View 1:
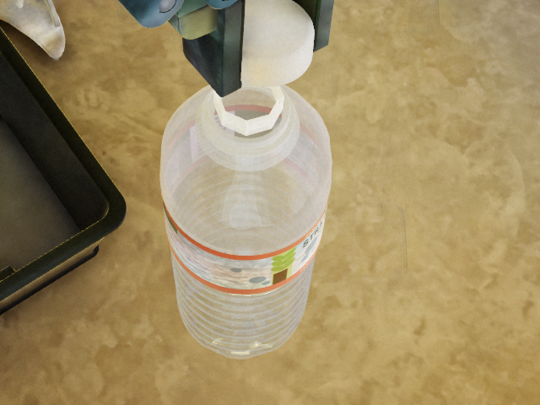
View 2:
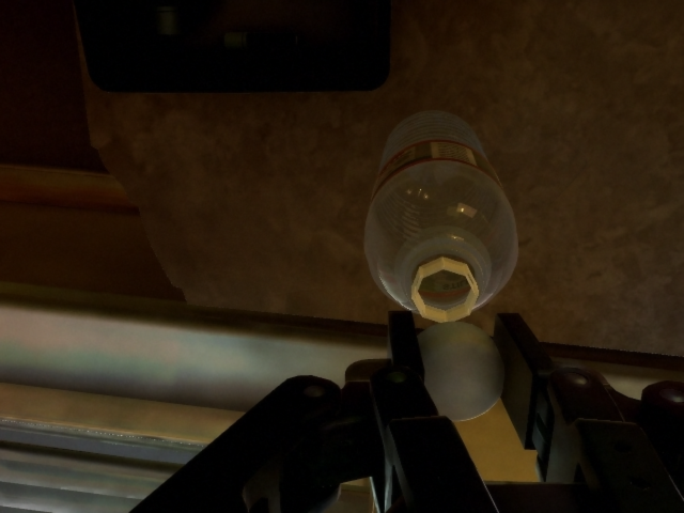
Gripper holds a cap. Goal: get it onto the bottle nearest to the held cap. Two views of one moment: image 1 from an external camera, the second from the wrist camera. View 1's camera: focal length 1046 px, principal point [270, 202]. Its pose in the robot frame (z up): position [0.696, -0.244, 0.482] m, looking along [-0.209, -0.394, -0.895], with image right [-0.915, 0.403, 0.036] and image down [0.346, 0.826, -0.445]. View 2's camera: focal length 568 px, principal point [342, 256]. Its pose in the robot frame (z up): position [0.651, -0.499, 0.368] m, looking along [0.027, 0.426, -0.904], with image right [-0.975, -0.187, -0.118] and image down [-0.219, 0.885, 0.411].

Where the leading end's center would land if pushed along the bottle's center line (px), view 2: [446, 311]
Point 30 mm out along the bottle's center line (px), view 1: [250, 40]

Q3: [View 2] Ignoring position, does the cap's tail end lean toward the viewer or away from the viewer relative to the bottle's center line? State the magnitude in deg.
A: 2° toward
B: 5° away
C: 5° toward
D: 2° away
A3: C

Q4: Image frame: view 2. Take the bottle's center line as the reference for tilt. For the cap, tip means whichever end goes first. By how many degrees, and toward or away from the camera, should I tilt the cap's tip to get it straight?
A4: 5 degrees, toward the camera.

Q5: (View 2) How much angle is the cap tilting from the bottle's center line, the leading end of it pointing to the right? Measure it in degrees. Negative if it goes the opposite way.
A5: -6

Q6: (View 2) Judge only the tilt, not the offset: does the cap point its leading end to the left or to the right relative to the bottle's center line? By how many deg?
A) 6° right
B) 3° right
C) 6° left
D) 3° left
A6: C
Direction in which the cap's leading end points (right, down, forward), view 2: [0.03, -0.32, 0.95]
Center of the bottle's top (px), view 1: [248, 94]
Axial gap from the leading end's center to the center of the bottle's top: 0.031 m
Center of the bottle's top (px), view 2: [444, 295]
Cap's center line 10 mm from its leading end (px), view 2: [456, 381]
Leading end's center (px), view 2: [451, 363]
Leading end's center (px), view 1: [265, 51]
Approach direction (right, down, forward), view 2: [0.12, -0.41, 0.90]
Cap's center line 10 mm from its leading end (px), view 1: [267, 27]

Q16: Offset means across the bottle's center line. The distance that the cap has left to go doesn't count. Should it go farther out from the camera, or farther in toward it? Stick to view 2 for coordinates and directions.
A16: Farther in toward the camera, 6 mm.

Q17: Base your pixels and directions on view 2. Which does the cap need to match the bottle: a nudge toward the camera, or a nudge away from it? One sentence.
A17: It needs a nudge toward the camera.
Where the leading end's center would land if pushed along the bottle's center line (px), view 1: [262, 106]
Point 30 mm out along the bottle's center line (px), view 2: [449, 343]
